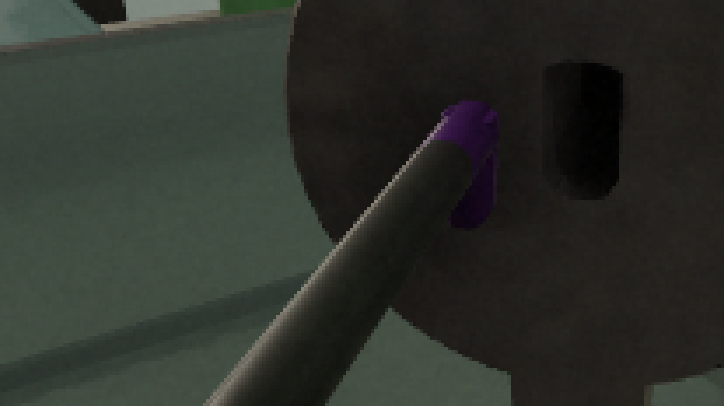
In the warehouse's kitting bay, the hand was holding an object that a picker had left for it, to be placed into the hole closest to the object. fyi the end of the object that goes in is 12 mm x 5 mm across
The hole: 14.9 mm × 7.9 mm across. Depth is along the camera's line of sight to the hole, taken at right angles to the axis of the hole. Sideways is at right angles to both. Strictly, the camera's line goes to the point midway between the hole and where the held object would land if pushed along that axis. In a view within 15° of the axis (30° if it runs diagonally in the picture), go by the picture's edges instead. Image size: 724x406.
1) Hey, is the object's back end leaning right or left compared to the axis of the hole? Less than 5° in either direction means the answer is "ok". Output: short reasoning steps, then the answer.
Leading end at (475, 156)
30 mm back along its center line: (358, 325)
If it were straight, that would be at (360, 323)
The difference has a component of 0.3 px left
At about 14.66 px/mm, that's 0.3 / 14.66 = 0.0 mm
Its back end leans asin(0.0 / 30) = 0° that way
So: ok
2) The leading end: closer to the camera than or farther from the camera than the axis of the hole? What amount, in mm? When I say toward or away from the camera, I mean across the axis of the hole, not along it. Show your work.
Leading end at (475, 156), hole at (581, 132)
Gap along the axis ≈ 6.3 mm
Pushed straight in, it lands at (491, 133)
Its miss has a component of 44.8 px farther from the camera
Scale that way ≈ 8.96 px/mm
Offset = 44.8 / 8.96 = 5.0 mm
So: Farther, 5.0 mm
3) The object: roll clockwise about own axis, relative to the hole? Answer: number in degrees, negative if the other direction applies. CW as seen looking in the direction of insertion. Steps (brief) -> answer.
Across its leading end, its midline runs from (449, 153) to (500, 160)
Matched to the hole, that would run from (449, 154) to (500, 158)
So it's rolled about 3° clockwise
So: 3
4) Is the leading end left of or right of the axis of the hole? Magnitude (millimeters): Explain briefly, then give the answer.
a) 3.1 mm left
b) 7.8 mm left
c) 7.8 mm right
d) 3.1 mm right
Leading end at (475, 156), hole at (581, 132)
Gap along the axis ≈ 6.3 mm
Pushed straight in, it lands at (491, 133)
Its miss has a component of 77.4 px left
Scale that way ≈ 9.88 px/mm
Offset = 77.4 / 9.88 = 7.8 mm
So: b
